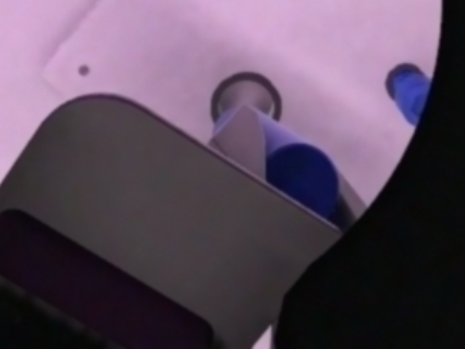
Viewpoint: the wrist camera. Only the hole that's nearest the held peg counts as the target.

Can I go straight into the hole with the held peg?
No. Swing the held peg's tail end 11.9° to the left and 12.4° further from the camera, pivoting on its leading end. Shift the held peg 1.1 mm to the right and 1.1 mm further from the camera. Then push it straight in.
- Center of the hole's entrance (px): [246, 108]
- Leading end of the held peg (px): [241, 136]
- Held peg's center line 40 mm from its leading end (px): [282, 175]
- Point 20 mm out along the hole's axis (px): [246, 135]
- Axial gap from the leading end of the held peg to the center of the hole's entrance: 23.4 mm
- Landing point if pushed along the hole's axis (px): [242, 104]
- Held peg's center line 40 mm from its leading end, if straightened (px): [240, 222]
